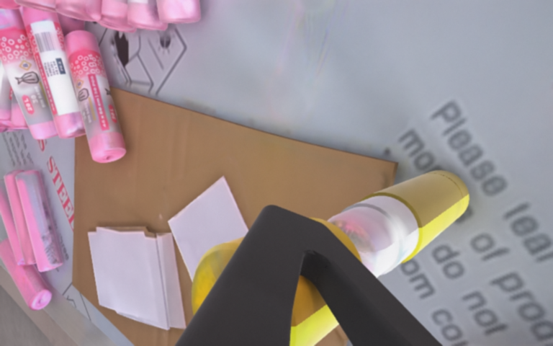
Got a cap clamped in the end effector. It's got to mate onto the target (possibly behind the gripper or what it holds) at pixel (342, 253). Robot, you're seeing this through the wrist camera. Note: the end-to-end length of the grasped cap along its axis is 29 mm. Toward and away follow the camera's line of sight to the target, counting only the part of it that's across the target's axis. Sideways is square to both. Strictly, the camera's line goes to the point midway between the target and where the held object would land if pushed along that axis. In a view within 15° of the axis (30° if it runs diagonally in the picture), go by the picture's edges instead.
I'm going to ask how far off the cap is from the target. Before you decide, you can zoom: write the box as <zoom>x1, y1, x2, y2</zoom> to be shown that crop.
<zoom>230, 166, 410, 346</zoom>
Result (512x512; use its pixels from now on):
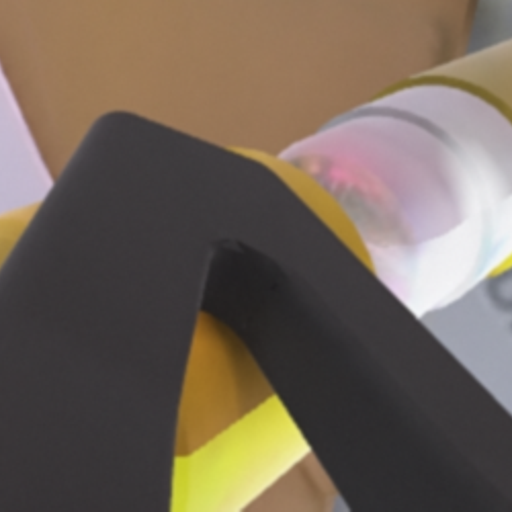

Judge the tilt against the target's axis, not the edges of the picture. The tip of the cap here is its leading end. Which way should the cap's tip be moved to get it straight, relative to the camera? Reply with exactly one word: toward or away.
toward

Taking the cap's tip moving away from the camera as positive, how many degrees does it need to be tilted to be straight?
-3°

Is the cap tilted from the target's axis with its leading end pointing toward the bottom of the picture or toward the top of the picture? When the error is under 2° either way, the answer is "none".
none

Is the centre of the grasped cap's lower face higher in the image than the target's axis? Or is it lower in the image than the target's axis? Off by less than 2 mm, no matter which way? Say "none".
none
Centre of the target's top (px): (321, 248)
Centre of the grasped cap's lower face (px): (243, 295)
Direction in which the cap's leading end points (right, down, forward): [0.59, -0.07, 0.80]
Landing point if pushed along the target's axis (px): (322, 249)
